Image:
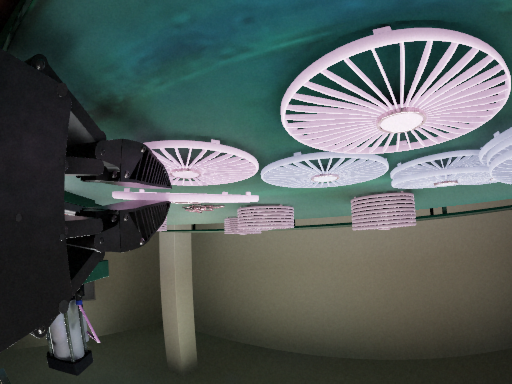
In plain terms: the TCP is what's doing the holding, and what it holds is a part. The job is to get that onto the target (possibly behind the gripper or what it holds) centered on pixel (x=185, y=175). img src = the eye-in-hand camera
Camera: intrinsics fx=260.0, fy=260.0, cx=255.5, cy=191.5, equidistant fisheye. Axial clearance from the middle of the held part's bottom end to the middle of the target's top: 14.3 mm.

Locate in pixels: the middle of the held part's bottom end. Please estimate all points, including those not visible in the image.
[185, 190]
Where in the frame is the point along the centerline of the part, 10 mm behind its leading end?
[185, 200]
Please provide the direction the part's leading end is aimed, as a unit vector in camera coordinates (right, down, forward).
[0.03, -1.00, 0.01]
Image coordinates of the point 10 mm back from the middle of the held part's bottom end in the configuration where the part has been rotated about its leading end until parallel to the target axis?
[185, 200]
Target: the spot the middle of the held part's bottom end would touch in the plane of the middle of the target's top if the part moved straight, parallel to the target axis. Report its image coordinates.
[186, 176]
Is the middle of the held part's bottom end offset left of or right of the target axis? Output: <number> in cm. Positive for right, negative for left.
0.07
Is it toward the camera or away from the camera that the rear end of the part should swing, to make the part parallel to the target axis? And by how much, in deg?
Toward, 10 deg
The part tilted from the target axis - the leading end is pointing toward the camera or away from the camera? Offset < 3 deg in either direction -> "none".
Toward
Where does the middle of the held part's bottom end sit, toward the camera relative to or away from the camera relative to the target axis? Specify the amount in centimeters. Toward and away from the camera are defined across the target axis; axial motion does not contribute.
Unclear from this view: somewhere between 0.10 cm toward and 1.70 cm away. A closer look or another angle would help.
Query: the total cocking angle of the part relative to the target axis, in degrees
10 deg
